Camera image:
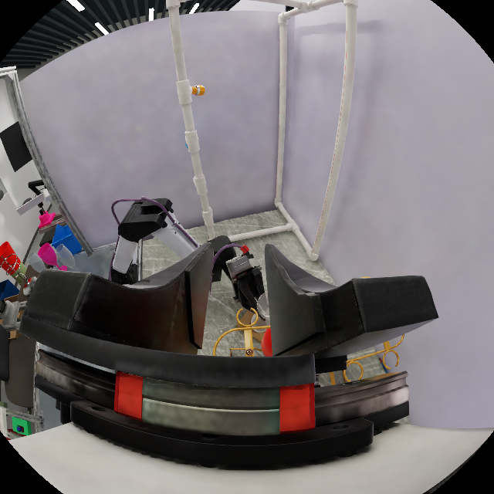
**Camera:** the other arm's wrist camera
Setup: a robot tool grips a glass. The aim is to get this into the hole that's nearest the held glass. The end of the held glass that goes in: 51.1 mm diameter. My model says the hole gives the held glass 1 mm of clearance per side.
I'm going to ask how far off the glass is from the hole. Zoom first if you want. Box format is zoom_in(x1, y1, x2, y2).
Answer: zoom_in(200, 270, 300, 370)
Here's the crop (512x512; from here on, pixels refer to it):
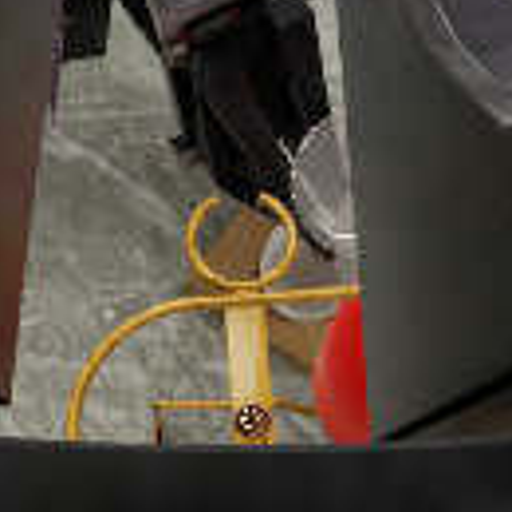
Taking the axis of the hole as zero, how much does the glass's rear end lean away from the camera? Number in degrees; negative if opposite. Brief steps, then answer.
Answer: If it were straight, the glass would be seen about 22° from end-on
It's seen about 13° from end-on
Its rear end leans 22 - 13 = 9° toward the camera, so its lower end points away from the camera
=> -9
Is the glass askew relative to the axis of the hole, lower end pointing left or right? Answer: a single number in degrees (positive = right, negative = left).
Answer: -7
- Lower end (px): x=302, y=281
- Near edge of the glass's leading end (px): x=297, y=320
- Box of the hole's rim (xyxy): [252, 242, 338, 321]
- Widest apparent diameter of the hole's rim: 87 px
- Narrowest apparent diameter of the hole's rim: 79 px
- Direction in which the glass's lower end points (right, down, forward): [-0.08, 0.52, 0.85]
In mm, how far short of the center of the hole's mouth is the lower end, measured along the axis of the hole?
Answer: Can't tell exactly at this size: roughly 0 to 41 mm. A closer look would settle it.
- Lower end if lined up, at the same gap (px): x=295, y=276
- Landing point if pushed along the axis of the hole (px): x=301, y=285
